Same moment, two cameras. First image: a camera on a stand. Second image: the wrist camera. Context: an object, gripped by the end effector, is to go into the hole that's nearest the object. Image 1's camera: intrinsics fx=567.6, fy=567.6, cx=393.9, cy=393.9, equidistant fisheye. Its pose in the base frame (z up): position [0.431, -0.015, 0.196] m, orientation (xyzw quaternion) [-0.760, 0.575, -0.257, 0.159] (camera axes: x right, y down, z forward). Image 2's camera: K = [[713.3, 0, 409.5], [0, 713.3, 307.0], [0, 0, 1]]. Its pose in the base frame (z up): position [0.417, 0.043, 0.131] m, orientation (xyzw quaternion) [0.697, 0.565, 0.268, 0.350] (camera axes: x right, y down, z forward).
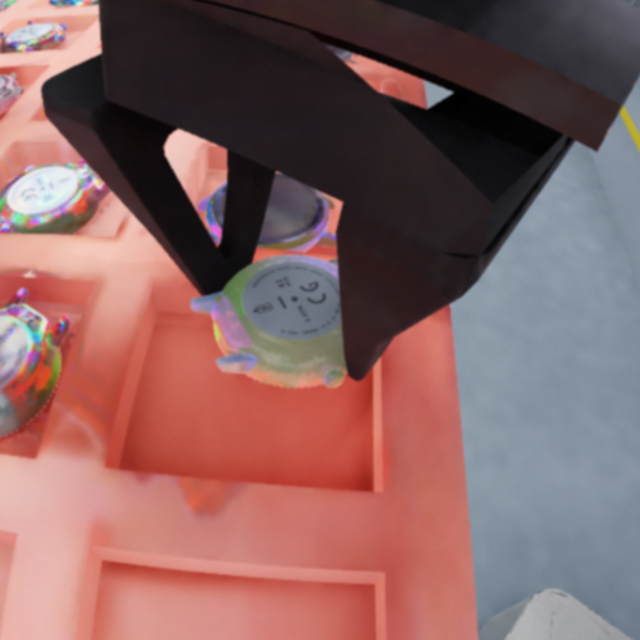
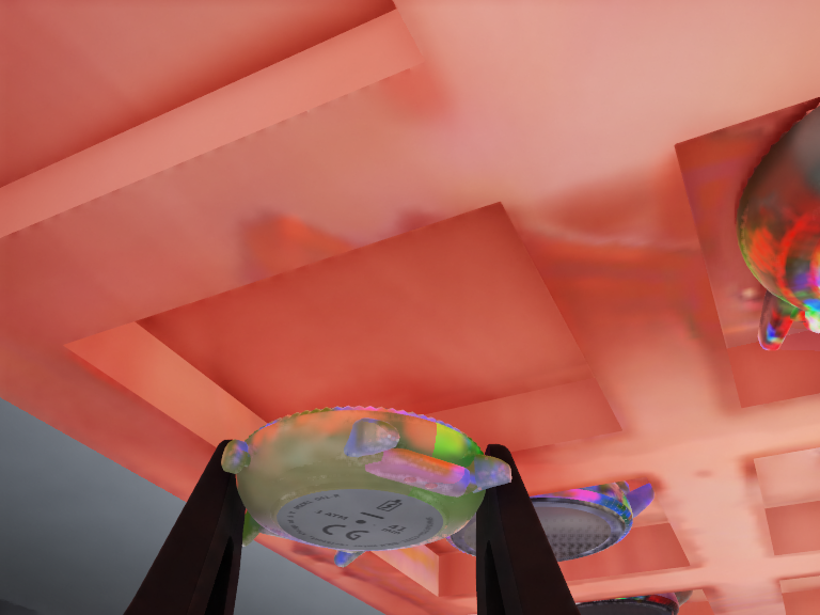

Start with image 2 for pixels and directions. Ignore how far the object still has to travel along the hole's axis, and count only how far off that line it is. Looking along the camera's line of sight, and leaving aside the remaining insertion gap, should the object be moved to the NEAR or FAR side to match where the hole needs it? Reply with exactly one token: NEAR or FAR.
NEAR
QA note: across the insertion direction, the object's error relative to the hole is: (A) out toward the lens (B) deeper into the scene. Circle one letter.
B
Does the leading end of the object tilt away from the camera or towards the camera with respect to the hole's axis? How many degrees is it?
0°
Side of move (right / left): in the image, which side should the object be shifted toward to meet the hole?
Left
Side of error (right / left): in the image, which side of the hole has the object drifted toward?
Right
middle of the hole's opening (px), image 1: (253, 378)
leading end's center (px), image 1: (293, 326)
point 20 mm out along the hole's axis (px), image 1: (253, 330)
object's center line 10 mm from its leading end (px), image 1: (295, 301)
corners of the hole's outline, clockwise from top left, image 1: (152, 285), (380, 307), (384, 493), (102, 468)
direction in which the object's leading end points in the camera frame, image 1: [-0.19, 0.55, 0.81]
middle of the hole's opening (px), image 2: (363, 390)
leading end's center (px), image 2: (363, 460)
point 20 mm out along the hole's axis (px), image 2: (354, 514)
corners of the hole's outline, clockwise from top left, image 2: (59, 344), (502, 198), (624, 430), (287, 494)
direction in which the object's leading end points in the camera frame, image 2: [0.00, -0.80, 0.61]
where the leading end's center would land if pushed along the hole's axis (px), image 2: (364, 444)
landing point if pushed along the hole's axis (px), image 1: (292, 333)
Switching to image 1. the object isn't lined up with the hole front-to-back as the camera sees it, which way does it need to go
forward, toward the camera
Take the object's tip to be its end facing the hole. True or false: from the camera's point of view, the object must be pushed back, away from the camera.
False
